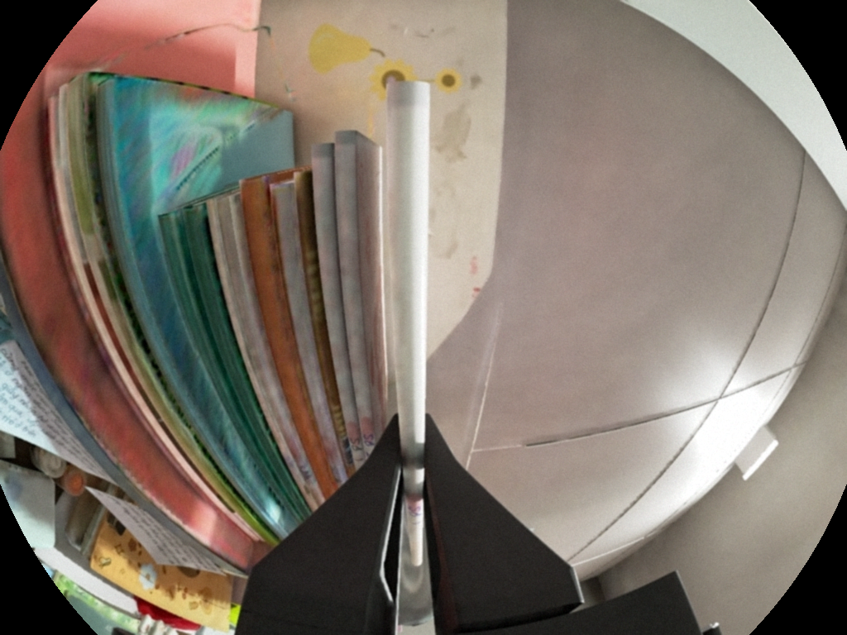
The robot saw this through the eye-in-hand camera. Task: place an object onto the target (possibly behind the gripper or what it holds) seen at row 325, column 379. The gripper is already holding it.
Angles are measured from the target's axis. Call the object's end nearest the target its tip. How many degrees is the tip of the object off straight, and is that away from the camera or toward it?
3°, away from the camera
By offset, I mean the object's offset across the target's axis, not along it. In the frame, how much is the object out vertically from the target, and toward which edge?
13.8 mm, toward the bottom edge
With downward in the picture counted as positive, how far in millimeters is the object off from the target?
+13.8 mm
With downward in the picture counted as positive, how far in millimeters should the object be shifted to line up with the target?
-13.8 mm
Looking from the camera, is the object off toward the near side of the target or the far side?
Near side
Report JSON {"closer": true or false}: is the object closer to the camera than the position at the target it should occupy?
{"closer": true}
